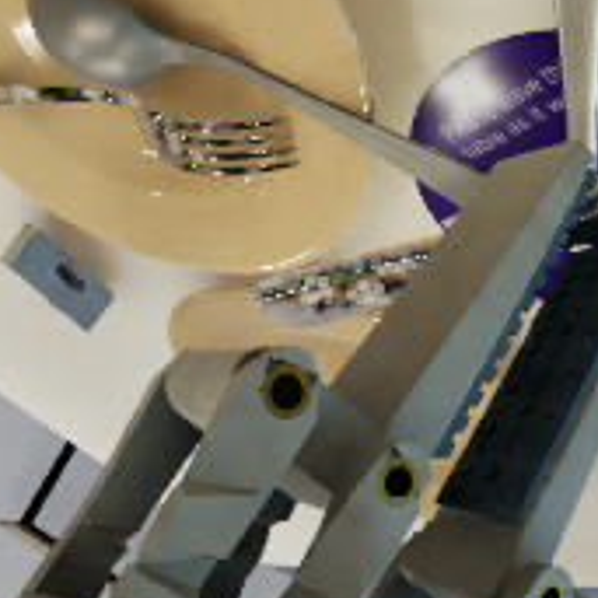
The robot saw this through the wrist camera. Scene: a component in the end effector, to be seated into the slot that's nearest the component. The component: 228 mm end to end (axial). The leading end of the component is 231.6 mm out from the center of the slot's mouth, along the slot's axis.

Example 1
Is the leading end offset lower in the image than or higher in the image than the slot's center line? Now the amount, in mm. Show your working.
Leading end at x=269, y=310, slot at x=70, y=278
Gap along the axis ≈ 231.6 mm
Pushed straight in, it lands at x=68, y=257
Its miss has a component of 21.8 px up in the image
Scale that way ≈ 1.88 px/mm
Offset = 21.8 / 1.88 = 11.6 mm
So: 11.6 mm higher
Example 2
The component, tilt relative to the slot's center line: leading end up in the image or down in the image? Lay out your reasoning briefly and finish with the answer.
Leading end at x=269, y=310
50 mm back along its center line: x=390, y=274
If it were straight, that would be at x=377, y=339
The difference has a component of 62.1 px up in the image
At about 4.54 px/mm, that's 62.1 / 4.54 = 13.7 mm
Its rear end leans asin(13.7 / 50) = 16° that way, so its leading end points down in the image
So: Down
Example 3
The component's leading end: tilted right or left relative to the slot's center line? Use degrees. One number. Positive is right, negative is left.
-6
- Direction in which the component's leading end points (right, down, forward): [-0.61, 0.16, 0.77]
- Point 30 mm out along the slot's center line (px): x=84, y=284
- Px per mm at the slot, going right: 1.8
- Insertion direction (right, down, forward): [-0.56, -0.12, 0.82]
